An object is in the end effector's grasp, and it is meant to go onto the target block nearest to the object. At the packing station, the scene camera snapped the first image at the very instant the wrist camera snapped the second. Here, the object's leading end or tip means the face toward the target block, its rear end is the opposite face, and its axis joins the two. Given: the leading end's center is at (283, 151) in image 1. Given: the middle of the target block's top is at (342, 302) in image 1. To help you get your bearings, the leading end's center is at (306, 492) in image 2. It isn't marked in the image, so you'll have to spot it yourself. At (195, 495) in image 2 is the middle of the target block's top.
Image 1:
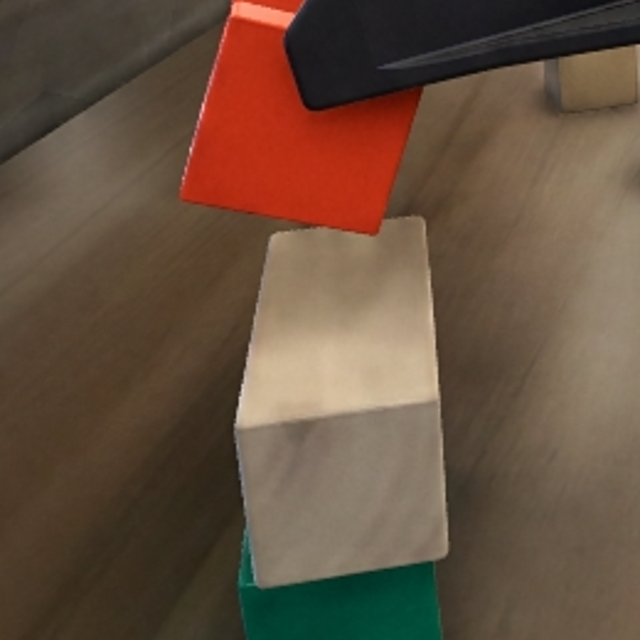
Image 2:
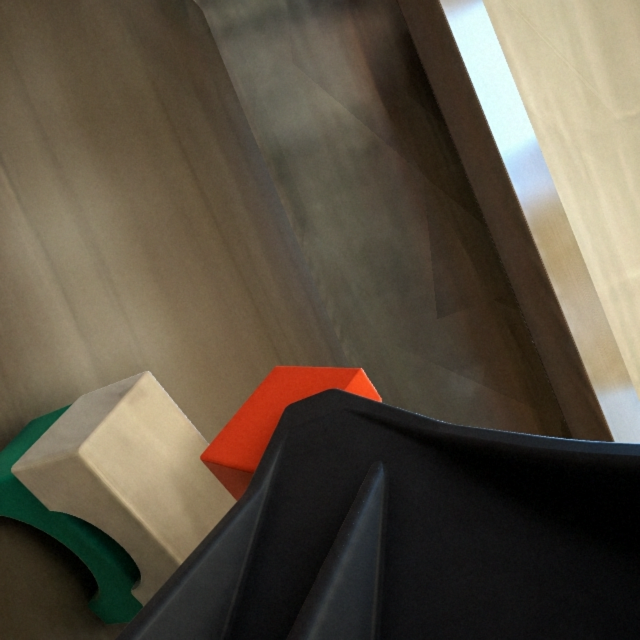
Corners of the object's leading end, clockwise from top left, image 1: (208, 83), (361, 115), (378, 237), (176, 201)
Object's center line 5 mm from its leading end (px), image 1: (290, 124)
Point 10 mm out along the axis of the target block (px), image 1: (336, 249)
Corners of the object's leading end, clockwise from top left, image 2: (276, 363), (389, 519), (334, 615), (197, 458)
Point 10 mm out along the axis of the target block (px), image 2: (224, 488)
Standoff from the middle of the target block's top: 22.9 mm
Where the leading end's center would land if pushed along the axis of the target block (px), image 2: (237, 507)
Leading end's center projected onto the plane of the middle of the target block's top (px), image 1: (300, 271)
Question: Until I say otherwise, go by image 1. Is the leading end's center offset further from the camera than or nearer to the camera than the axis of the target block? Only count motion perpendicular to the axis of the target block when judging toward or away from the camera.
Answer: Further
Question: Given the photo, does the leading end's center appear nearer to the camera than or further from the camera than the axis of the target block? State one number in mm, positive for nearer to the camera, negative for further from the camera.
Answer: -14.1
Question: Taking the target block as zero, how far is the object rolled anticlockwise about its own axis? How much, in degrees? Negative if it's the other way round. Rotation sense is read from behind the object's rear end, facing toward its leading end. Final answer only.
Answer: 3
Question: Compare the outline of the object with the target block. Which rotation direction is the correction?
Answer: Clockwise
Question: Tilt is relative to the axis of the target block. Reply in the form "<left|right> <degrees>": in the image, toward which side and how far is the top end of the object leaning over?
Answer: right 21
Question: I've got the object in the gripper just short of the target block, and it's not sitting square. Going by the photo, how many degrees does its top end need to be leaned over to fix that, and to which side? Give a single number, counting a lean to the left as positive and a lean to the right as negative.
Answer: 21°
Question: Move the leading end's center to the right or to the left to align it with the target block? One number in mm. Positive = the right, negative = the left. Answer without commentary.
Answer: 6.3
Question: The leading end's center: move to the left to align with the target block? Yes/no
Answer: No
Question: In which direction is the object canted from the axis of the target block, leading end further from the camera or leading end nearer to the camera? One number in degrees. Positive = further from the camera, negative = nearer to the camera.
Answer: -1
